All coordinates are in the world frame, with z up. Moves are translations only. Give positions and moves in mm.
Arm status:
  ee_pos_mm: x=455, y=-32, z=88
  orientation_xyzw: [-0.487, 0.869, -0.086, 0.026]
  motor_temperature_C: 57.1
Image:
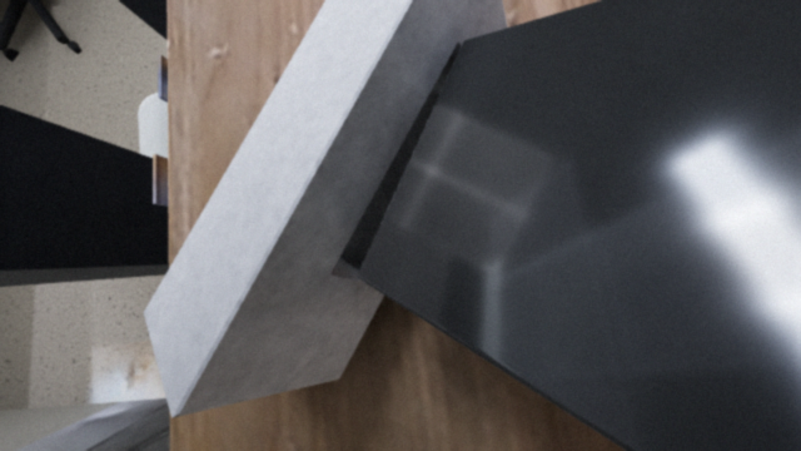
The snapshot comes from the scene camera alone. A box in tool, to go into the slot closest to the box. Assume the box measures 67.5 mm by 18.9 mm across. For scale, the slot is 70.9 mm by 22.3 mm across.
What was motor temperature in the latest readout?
57.1 C
